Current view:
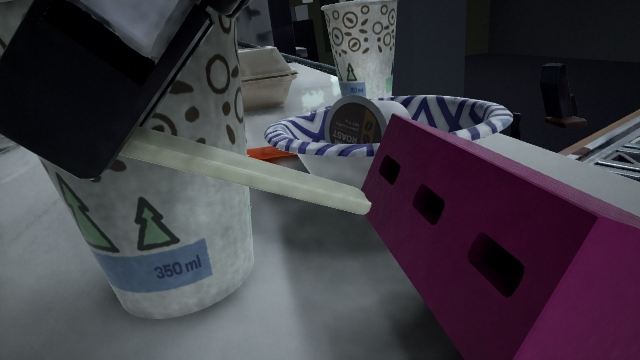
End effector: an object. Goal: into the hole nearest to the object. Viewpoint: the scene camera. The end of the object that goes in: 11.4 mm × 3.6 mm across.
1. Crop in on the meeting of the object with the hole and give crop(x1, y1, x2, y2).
crop(220, 90, 490, 360)
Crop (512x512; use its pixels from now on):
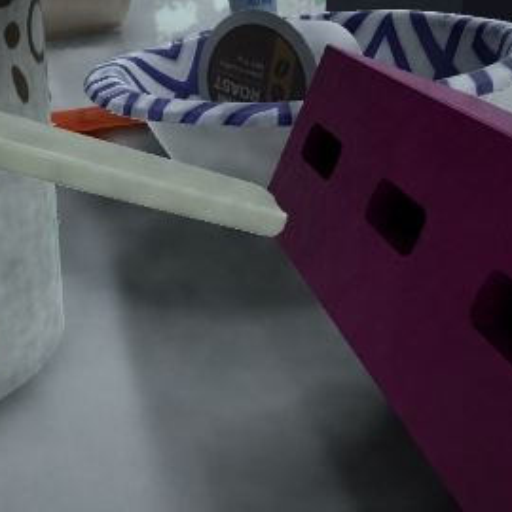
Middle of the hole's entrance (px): [393, 215]
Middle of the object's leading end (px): [276, 213]
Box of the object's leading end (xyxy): [263, 190, 291, 237]
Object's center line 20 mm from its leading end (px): [131, 174]
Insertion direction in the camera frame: [0.92, 0.27, 0.28]
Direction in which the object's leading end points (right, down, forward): [0.93, 0.26, 0.28]
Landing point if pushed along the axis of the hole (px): [388, 244]
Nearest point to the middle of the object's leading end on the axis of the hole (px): [283, 182]
